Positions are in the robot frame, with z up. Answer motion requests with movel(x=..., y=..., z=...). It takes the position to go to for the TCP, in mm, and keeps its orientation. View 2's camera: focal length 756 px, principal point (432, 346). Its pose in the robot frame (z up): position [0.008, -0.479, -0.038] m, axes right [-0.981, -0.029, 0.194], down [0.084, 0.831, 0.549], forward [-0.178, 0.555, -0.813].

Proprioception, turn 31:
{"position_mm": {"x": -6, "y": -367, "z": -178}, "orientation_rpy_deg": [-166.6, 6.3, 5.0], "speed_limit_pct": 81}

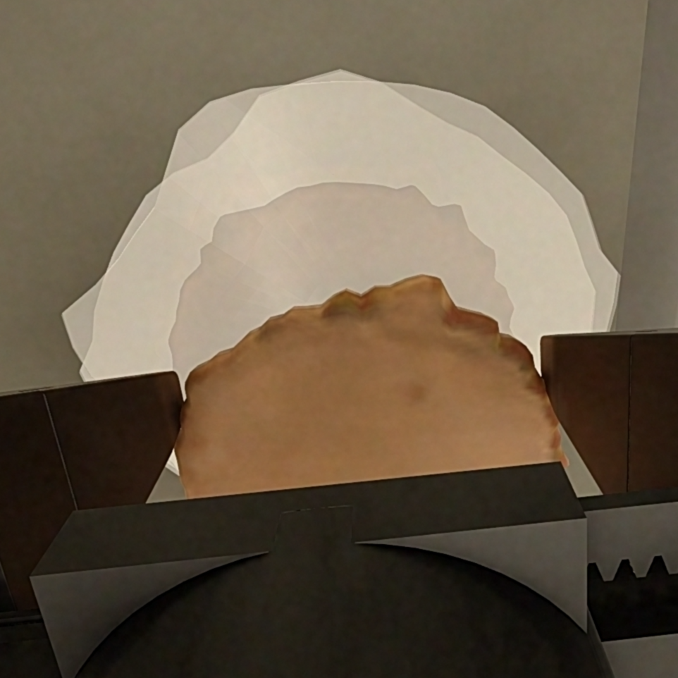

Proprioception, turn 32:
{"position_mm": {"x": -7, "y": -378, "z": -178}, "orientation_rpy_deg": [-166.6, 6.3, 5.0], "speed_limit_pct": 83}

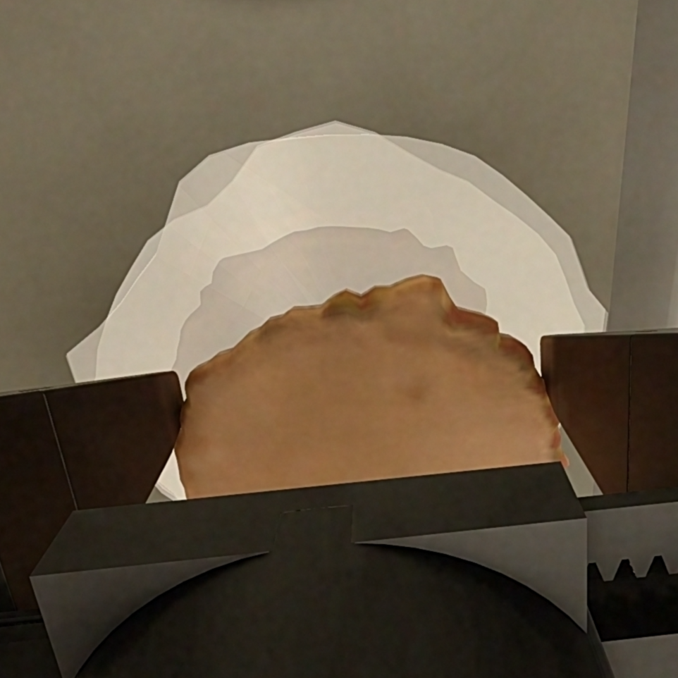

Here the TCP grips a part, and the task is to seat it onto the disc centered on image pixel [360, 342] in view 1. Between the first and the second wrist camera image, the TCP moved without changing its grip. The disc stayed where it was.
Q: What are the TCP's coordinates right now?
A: {"x": -7, "y": -378, "z": -178}
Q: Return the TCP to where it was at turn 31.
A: movel(x=-6, y=-367, z=-178)
